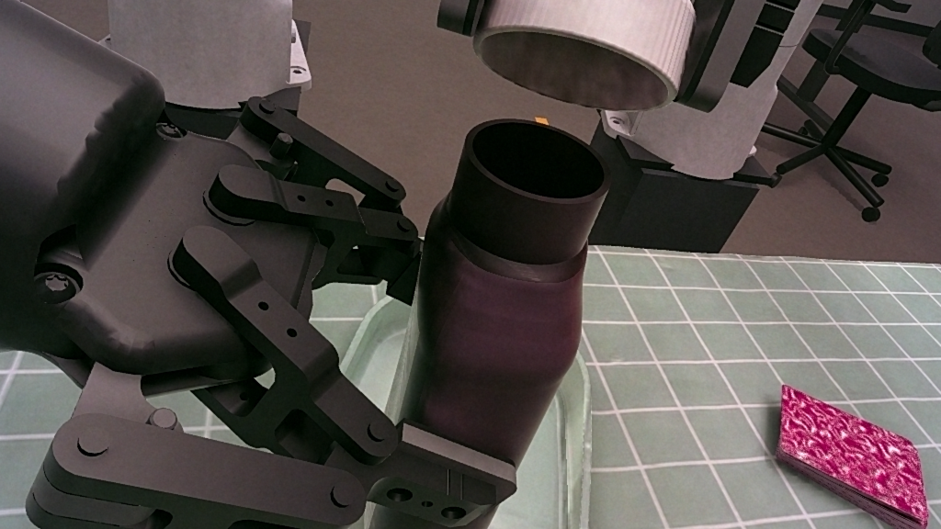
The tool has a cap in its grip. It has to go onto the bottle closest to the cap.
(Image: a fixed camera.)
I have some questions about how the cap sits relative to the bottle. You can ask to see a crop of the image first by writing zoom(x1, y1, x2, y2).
zoom(450, 0, 830, 380)
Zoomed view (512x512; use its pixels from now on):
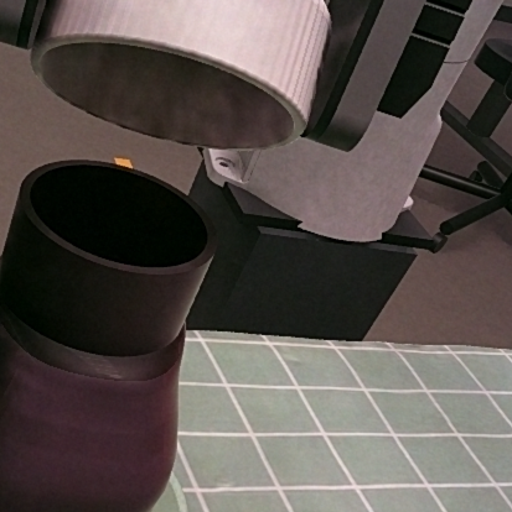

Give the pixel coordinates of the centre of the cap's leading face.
(163, 101)

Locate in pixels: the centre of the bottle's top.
(119, 211)

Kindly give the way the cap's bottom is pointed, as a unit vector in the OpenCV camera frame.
[-0.28, 0.96, 0.02]

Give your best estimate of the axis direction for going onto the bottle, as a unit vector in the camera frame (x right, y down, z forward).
[-0.23, 0.74, 0.64]

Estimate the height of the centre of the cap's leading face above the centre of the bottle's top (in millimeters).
22.3 mm

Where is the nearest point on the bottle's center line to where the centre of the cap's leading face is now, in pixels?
(163, 88)

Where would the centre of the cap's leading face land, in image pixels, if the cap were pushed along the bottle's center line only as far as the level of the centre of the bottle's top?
(118, 226)

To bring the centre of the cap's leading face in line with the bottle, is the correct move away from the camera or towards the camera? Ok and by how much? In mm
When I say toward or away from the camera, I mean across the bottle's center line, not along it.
Away, 5.1 mm

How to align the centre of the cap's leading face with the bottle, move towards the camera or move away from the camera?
Away

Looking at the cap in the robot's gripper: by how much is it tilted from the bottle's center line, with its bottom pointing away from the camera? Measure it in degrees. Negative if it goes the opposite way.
-38

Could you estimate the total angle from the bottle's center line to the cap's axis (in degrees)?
39°
